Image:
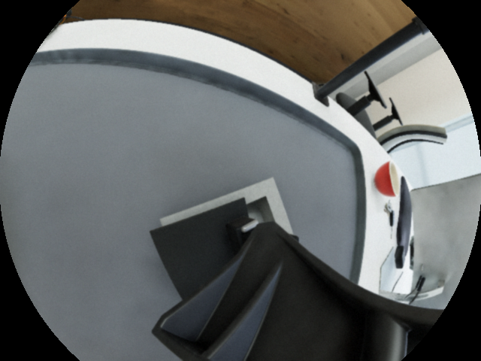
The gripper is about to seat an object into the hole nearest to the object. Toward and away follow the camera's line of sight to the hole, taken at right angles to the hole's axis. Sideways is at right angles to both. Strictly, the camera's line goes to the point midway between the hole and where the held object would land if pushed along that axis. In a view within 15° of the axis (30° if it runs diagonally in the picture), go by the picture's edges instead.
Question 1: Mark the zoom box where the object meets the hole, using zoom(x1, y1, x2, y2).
zoom(40, 71, 330, 361)
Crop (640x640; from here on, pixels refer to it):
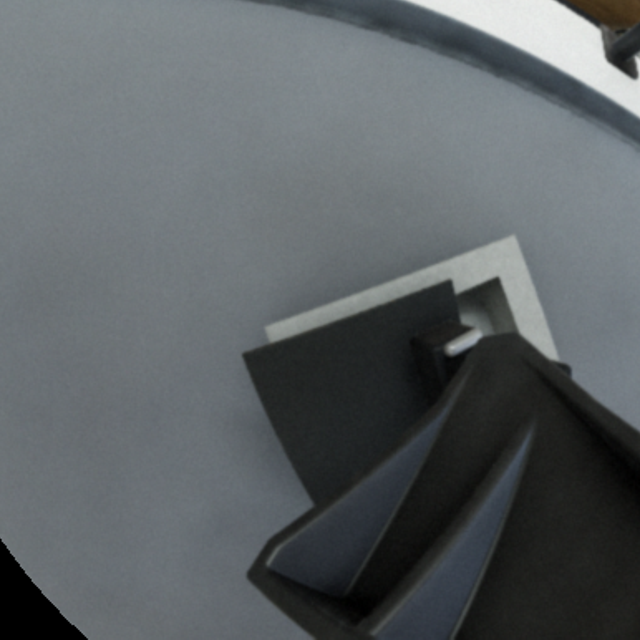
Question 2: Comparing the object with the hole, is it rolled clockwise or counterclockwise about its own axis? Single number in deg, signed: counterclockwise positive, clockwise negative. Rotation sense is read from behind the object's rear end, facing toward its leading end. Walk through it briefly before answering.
Across its leading end, its midline runs from (279, 440) to (466, 356)
Matched to the hole, that would run from (281, 444) to (465, 353)
So it's rolled about 2° clockwise
Answer: -2
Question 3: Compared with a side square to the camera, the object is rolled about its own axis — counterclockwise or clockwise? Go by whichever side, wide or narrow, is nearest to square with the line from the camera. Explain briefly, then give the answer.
Across its leading end, its midline runs from (279, 440) to (466, 356)
Square to the camera, that would run from (309, 474) to (448, 320)
So it's rolled about 27° clockwise
Answer: Clockwise
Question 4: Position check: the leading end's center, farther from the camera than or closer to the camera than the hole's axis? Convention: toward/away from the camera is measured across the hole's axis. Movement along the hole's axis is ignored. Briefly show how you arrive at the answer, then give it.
Leading end at (380, 398), hole at (450, 383)
Gap along the axis ≈ 11.3 mm
Pushed straight in, it lands at (373, 391)
Its miss has a component of 63.4 px closer to the camera
Scale that way ≈ 2.56 px/mm
Offset = 63.4 / 2.56 = 24.8 mm
Answer: Closer
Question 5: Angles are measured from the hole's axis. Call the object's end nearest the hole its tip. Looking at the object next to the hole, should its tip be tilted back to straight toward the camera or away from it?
Its tip should be tilted back away from the camera.
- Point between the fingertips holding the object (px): (523, 372)
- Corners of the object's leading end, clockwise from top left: (241, 352), (449, 278), (480, 420), (315, 506)
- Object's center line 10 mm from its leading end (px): (394, 410)
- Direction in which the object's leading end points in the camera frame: [-0.55, 0.00, 0.83]
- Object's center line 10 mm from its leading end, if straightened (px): (388, 404)
